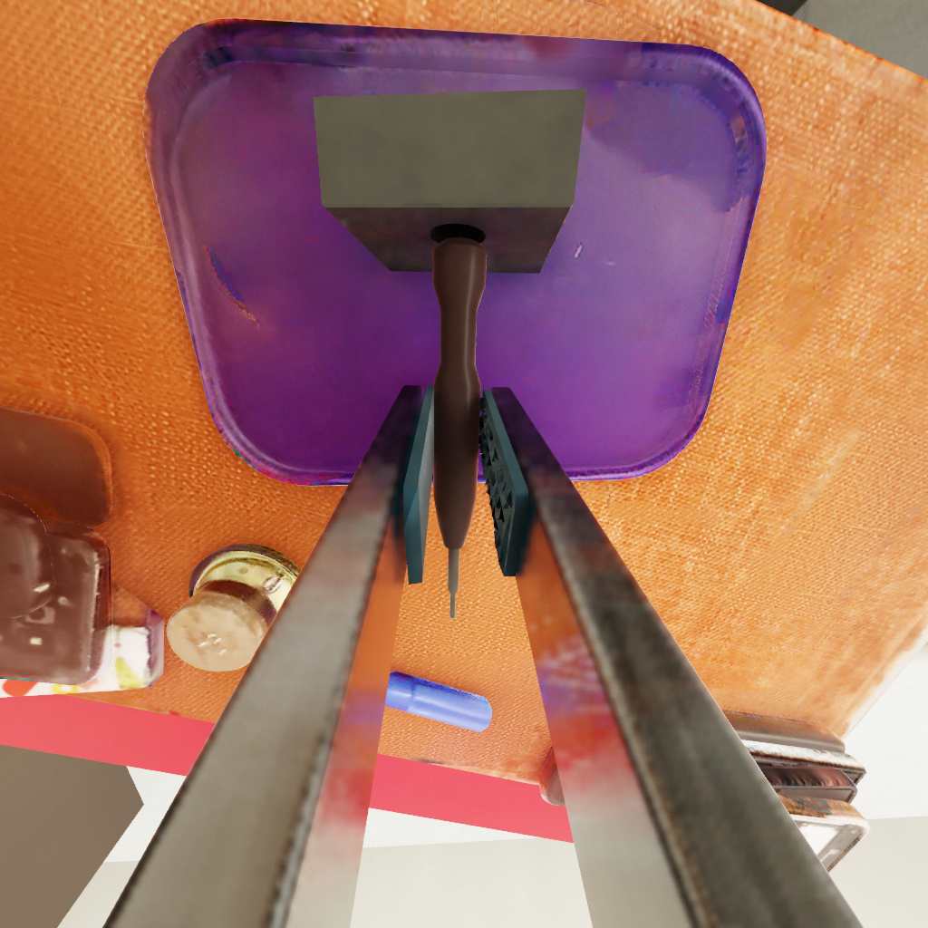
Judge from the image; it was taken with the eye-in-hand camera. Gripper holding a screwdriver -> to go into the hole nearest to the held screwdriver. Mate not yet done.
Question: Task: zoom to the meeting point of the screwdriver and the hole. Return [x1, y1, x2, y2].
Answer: [300, 160, 580, 440]
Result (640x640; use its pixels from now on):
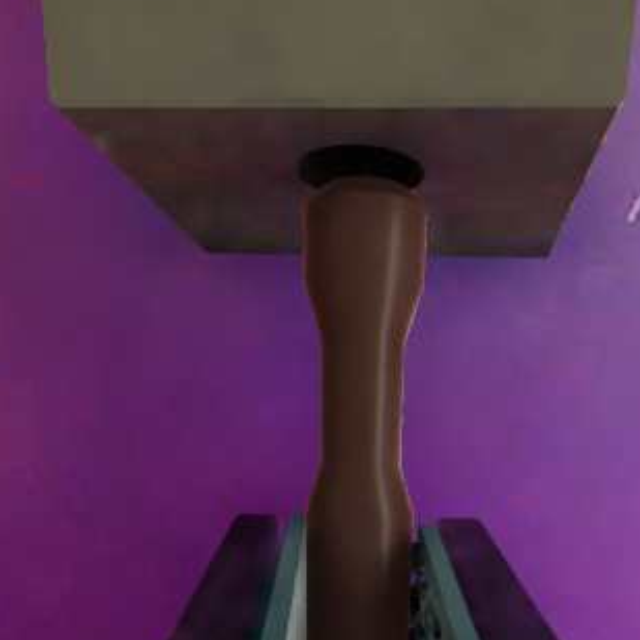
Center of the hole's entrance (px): (360, 173)
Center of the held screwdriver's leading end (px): (366, 193)
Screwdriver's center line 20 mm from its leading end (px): (362, 386)
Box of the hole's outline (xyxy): [295, 144, 424, 197]
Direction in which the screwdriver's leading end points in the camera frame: [0.03, -0.96, -0.29]
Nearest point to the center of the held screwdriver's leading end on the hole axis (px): (359, 199)
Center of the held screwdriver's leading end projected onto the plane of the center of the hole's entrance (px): (366, 167)
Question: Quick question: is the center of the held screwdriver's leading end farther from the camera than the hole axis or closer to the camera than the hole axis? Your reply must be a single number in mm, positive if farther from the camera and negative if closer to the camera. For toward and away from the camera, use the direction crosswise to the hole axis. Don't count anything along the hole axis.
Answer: -1.8
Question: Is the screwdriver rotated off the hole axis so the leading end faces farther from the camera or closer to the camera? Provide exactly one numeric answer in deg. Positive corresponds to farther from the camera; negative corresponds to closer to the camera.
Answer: 0
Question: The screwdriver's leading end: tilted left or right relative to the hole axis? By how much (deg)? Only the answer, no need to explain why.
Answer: 1° left
